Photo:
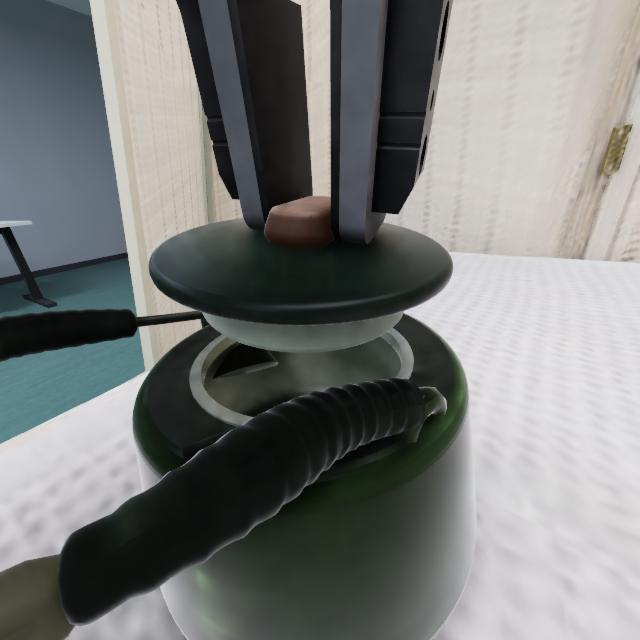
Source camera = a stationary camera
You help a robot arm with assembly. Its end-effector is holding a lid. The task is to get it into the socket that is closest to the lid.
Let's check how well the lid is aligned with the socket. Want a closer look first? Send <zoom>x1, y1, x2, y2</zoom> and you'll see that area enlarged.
<zoom>80, 190, 470, 580</zoom>
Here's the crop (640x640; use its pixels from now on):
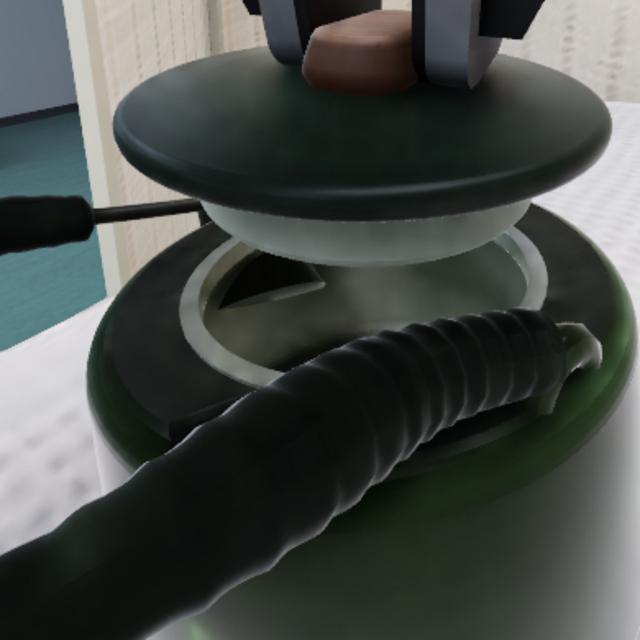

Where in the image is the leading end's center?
(369, 174)

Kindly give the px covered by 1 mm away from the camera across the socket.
2.9

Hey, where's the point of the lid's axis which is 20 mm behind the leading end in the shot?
(368, 32)

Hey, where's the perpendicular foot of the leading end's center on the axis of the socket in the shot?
(355, 166)

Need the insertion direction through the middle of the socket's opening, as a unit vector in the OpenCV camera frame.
[0.06, 0.91, 0.41]

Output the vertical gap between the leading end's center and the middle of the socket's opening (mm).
17 mm

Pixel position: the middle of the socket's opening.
(364, 261)

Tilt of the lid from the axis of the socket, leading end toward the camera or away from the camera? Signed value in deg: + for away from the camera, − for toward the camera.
6

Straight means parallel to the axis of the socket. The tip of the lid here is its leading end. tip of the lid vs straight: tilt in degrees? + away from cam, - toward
+6°

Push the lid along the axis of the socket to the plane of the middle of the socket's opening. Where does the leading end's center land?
(377, 273)

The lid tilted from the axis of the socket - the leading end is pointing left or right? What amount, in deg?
left, 4°

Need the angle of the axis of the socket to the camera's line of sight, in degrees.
60°

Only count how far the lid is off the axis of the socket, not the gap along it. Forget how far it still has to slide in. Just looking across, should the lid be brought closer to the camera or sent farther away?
farther away

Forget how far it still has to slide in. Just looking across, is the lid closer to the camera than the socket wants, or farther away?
closer

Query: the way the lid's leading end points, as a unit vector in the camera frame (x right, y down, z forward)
[-0.02, 0.86, 0.51]

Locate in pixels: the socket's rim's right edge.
(520, 246)
